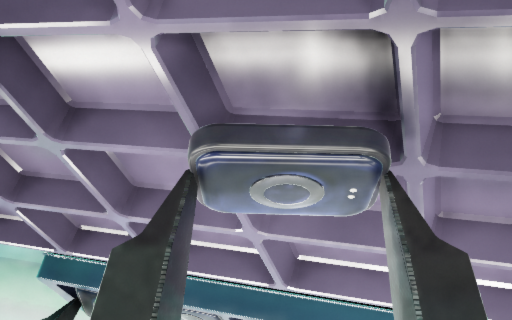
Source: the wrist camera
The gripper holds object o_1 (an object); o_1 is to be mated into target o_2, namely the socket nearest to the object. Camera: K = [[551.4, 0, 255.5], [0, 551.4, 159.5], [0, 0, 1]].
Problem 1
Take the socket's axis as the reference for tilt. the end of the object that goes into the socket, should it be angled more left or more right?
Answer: right
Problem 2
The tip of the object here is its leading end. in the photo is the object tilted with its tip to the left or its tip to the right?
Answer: left
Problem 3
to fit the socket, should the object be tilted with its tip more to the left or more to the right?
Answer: right
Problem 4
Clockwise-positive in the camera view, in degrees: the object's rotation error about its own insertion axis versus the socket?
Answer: 16°
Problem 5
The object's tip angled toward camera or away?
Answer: toward
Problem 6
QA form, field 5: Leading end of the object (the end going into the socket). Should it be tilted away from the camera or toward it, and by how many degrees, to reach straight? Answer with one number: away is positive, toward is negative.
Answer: 2°
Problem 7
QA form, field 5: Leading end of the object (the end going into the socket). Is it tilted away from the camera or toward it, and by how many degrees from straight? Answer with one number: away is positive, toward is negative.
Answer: -2°
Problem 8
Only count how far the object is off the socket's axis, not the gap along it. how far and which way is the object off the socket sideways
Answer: 5.6 mm right
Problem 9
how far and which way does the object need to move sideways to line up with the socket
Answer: 5.6 mm left
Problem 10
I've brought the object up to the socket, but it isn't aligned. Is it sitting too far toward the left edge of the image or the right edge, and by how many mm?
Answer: The right edge, 5.6 mm
